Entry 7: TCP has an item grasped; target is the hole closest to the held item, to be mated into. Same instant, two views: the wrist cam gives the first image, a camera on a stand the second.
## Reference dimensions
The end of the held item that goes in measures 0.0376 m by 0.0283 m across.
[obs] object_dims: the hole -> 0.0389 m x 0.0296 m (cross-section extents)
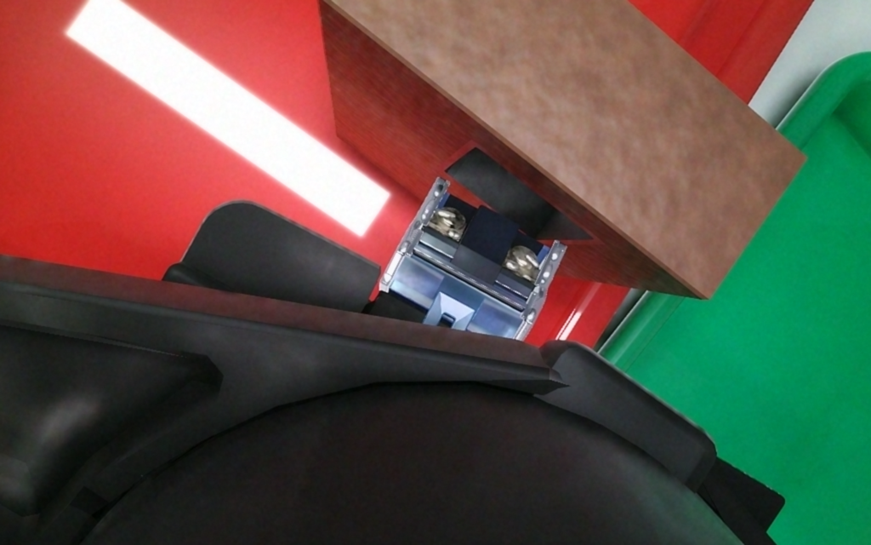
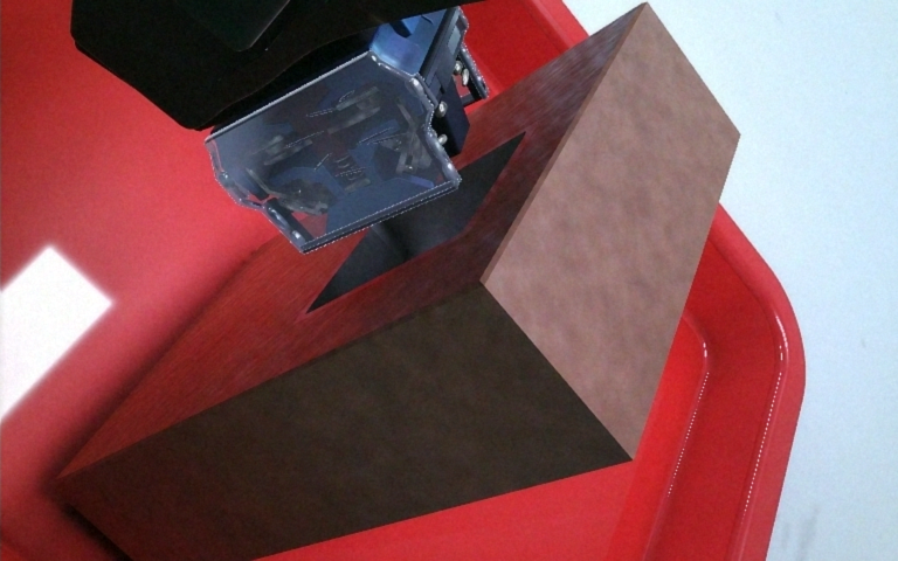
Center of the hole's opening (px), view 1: (509, 200)
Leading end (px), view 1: (488, 229)
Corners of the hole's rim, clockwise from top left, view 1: (443, 170), (476, 145), (596, 239), (533, 240)
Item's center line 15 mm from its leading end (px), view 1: (456, 290)
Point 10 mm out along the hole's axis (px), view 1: (483, 237)
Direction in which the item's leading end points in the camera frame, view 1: [0.46, -0.86, 0.20]
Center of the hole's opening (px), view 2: (414, 223)
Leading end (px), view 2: (398, 171)
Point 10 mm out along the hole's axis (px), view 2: (374, 178)
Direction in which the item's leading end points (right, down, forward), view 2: [0.53, 0.70, 0.47]
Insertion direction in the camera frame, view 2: [0.63, 0.72, 0.29]
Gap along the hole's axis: 0.86 cm
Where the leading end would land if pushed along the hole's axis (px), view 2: (432, 211)
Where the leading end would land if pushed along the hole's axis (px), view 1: (511, 197)

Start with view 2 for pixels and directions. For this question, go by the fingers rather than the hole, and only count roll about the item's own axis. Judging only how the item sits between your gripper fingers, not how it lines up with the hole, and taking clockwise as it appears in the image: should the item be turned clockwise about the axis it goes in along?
Yes

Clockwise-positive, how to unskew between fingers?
+6°

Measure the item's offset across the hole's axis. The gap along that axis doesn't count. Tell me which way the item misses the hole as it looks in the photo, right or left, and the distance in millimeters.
Right, 3.6 millimeters

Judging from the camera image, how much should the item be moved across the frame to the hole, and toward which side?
3.6 mm toward the left

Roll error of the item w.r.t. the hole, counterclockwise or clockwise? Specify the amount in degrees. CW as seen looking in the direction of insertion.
9° counterclockwise

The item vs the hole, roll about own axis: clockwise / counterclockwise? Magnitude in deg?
9° counterclockwise

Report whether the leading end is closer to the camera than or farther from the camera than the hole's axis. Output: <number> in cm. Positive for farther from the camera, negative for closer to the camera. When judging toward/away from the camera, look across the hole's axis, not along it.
-0.20

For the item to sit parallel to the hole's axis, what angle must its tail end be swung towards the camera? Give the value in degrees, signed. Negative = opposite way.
-11

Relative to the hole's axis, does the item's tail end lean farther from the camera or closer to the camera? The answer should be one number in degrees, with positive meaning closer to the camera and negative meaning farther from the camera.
11

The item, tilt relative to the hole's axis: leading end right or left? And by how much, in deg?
3° left

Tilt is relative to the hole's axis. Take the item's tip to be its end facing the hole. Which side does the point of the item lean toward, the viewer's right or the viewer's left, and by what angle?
The viewer's left, 3°

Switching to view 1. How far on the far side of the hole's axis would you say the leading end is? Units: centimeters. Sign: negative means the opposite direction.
-0.41

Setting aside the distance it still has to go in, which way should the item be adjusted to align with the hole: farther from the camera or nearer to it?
Farther
